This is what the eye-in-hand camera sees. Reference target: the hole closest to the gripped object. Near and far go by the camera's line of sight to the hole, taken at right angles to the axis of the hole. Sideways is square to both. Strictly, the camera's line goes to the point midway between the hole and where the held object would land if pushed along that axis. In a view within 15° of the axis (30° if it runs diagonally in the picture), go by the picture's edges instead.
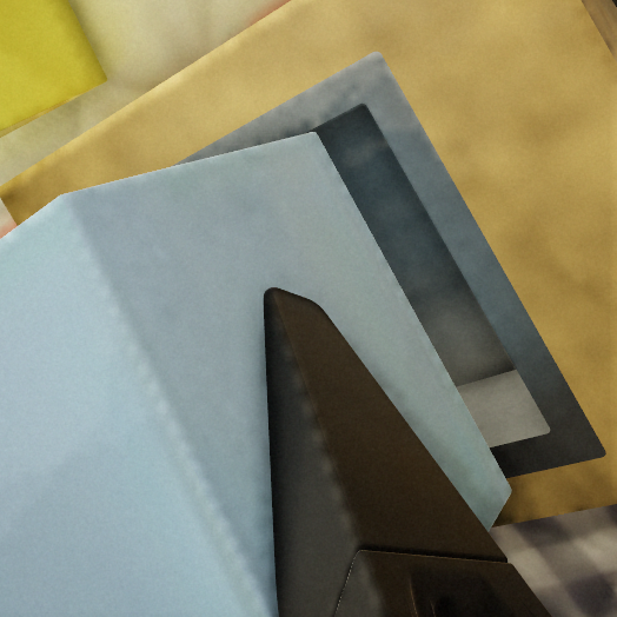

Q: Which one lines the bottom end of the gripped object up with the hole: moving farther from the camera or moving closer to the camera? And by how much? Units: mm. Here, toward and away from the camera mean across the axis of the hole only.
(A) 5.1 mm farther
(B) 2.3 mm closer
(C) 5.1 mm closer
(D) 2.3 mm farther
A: C
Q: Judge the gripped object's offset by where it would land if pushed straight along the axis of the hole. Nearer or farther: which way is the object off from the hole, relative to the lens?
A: Farther
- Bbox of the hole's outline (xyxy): [95, 102, 557, 504]
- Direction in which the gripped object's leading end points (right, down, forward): [0.58, -0.13, 0.80]
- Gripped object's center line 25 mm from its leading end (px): [185, 424]
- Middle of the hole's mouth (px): [303, 327]
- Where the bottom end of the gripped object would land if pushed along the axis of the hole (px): [284, 342]
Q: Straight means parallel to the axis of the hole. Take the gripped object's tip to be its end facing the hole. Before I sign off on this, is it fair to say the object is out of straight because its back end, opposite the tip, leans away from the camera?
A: No
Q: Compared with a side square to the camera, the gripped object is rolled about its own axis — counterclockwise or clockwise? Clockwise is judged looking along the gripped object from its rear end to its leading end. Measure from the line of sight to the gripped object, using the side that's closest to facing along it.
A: Clockwise
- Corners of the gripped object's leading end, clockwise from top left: [79, 283], [316, 130], [521, 489], [223, 575]
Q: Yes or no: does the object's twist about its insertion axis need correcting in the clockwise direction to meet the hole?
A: Yes
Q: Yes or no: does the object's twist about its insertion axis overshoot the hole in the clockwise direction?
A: No
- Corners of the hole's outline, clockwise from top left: [95, 243], [363, 102], [557, 431], [255, 504]
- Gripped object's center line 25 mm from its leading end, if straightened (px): [207, 457]
